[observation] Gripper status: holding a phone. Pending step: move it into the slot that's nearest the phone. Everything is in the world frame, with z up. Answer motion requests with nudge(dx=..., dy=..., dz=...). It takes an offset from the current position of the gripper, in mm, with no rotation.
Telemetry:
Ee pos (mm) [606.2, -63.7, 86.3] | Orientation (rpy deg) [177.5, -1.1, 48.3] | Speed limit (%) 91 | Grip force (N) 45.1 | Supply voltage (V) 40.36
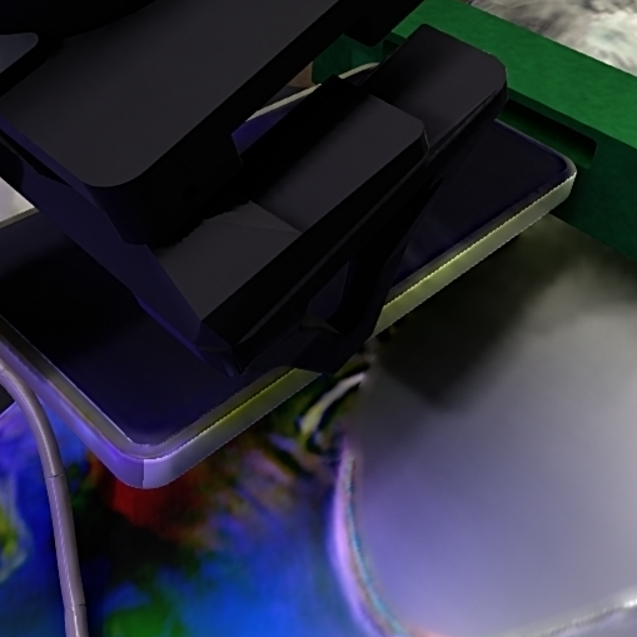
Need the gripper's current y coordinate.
-63.7 mm
